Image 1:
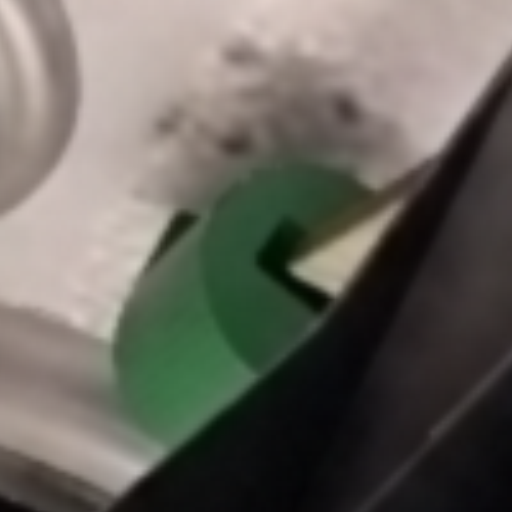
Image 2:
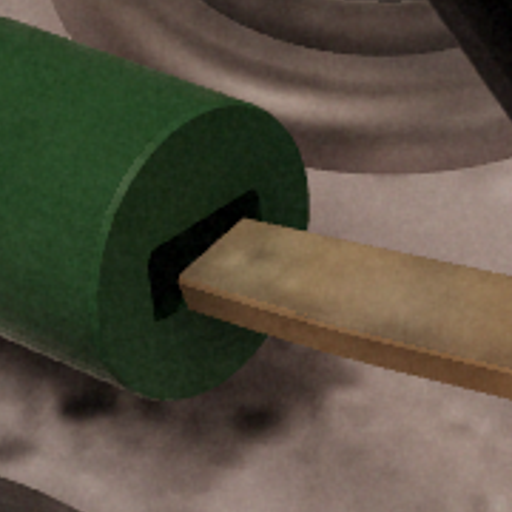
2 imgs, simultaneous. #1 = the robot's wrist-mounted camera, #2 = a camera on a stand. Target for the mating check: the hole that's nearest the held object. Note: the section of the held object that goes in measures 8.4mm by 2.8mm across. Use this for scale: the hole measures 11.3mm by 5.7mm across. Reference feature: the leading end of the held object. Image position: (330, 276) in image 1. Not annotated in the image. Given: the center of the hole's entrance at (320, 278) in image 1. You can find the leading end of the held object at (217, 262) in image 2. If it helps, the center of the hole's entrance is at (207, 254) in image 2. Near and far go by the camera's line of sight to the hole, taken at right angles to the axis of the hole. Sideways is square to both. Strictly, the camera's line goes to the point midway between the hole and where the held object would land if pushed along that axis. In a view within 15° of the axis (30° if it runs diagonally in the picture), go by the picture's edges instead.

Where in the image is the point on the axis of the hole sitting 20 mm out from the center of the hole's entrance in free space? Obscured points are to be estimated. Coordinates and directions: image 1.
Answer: (436, 191)
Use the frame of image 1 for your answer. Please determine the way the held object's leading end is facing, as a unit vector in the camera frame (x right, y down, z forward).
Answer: [-0.37, 0.32, 0.87]
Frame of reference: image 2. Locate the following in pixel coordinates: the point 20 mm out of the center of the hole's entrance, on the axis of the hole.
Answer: (428, 341)
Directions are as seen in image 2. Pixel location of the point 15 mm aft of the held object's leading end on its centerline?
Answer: (376, 300)
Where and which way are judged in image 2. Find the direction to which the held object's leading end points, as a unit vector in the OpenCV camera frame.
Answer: [-0.75, -0.18, 0.64]
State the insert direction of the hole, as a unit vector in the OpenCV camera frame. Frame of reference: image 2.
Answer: [-0.77, -0.30, 0.56]
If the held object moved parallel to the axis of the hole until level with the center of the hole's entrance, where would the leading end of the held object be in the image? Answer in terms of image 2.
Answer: (203, 256)
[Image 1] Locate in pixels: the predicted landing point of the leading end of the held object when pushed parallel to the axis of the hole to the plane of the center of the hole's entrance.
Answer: (323, 281)
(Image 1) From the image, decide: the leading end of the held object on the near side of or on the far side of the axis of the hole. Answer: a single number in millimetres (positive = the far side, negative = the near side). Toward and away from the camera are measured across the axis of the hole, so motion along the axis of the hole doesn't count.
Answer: 0.1
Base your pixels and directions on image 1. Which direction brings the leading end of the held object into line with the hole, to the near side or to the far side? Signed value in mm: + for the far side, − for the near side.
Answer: -0.1
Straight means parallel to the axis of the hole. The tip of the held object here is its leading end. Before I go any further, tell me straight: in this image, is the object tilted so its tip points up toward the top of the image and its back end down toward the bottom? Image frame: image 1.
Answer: Yes
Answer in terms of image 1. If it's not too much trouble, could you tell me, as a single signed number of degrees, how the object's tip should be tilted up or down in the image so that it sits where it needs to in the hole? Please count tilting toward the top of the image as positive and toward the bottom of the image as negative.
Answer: -3°
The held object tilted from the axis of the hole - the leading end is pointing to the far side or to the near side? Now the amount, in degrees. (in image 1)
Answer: 8° to the far side
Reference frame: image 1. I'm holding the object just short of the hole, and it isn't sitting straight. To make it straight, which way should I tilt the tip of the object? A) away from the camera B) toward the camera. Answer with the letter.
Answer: B
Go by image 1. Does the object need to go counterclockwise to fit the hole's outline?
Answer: No
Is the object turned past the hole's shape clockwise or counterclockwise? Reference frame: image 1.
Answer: counterclockwise
